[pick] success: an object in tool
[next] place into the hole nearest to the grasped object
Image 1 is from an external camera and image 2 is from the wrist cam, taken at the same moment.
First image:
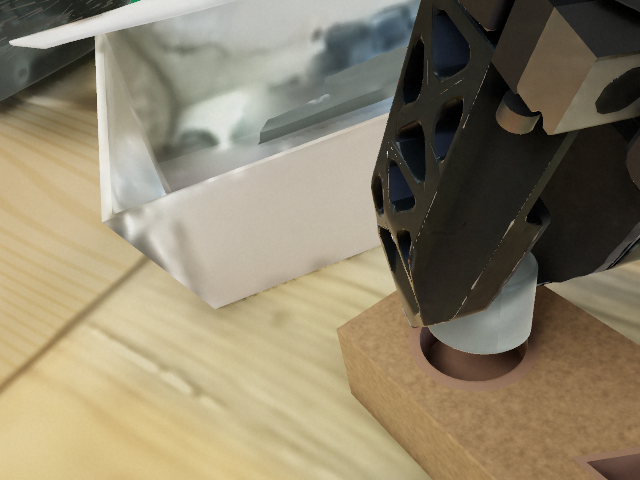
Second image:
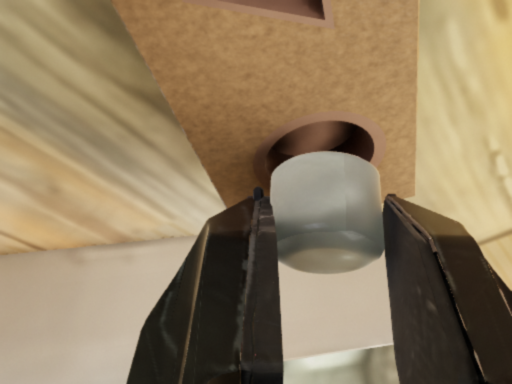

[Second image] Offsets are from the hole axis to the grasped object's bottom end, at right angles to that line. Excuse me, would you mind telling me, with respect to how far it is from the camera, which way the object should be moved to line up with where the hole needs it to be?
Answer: Farther from the camera
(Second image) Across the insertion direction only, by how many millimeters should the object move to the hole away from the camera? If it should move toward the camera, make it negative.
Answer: +1.8 mm
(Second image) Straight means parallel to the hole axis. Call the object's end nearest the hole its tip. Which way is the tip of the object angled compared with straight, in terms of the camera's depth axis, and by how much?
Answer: Toward the camera, 6°
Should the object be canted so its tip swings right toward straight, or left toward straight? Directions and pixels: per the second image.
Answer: Left
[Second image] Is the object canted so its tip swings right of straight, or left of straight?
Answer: Right
